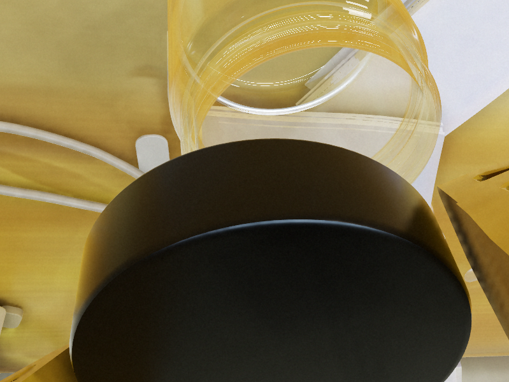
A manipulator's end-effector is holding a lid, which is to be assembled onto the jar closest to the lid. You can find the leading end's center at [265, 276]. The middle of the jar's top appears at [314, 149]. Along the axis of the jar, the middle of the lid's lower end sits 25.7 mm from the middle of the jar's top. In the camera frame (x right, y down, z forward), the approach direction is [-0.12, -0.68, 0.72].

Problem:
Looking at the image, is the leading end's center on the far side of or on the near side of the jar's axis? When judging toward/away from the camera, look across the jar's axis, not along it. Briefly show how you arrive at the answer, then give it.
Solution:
Leading end at [265, 276], jar at [314, 149]
Gap along the axis ≈ 25.7 mm
Pushed straight on, it lands at [246, 155]
Its miss has a component of 9.3 px to the near side
Scale that way ≈ 4.35 px/mm
Offset = 9.3 / 4.35 = 2.1 mm
Answer: Near side
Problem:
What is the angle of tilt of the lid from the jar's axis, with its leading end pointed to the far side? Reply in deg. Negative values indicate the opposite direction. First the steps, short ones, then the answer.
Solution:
If it were straight, the lid would be seen about 53° from end-on
It's seen about 50° from end-on
Its back end leans 53 - 50 = 3° to the near side, so its leading end points to the far side
Answer: 3
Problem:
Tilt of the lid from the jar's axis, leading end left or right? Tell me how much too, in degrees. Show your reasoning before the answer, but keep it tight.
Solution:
Leading end at [265, 276]
10 mm back along its center line: [273, 337]
If it were straight, that would be at [274, 339]
The difference has a component of 0.7 px left
At about 7.85 px/mm, that's 0.7 / 7.85 = 0.1 mm
Its back end leans asin(0.1 / 10) = 1° that way, so its leading end points right
Answer: 1° right
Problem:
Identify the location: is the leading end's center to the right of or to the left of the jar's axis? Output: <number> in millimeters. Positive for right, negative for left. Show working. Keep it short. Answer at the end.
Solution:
Leading end at [265, 276], jar at [314, 149]
Gap along the axis ≈ 25.7 mm
Pushed straight on, it lands at [246, 155]
Its miss has a component of 67.4 px left
Scale that way ≈ 5.84 px/mm
Offset = 67.4 / 5.84 = 11.5 mm
Answer: -11.5
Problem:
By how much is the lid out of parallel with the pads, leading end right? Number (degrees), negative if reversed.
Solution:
2
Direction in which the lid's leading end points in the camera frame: [-0.10, -0.65, 0.76]
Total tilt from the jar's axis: 3°
